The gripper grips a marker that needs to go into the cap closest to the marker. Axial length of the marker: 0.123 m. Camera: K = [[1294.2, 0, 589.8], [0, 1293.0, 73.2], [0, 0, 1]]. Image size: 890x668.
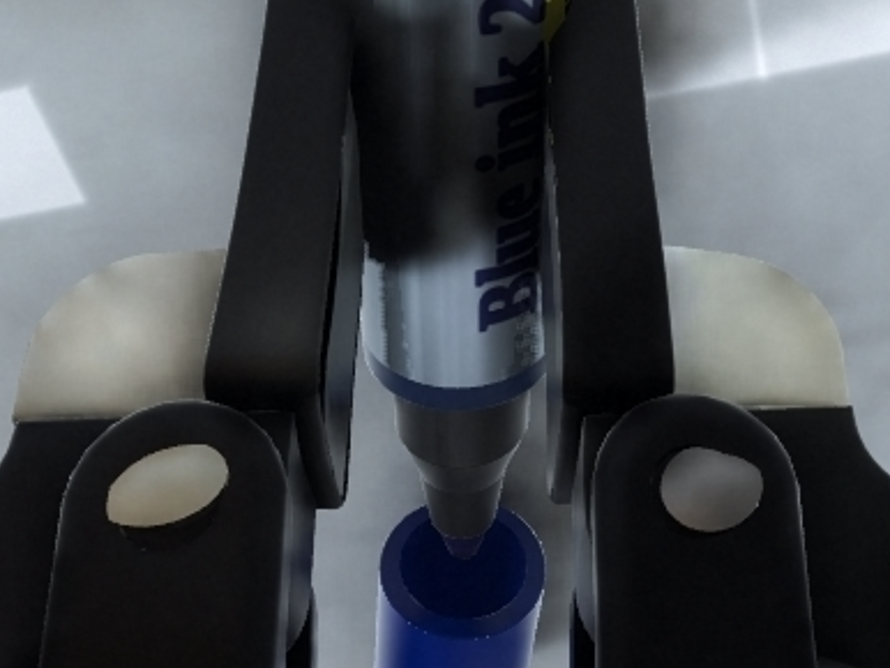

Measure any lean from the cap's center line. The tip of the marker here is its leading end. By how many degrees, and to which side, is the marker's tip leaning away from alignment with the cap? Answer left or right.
5 degrees, right
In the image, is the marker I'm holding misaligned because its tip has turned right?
Yes
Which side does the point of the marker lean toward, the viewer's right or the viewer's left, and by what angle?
The viewer's right, 5°
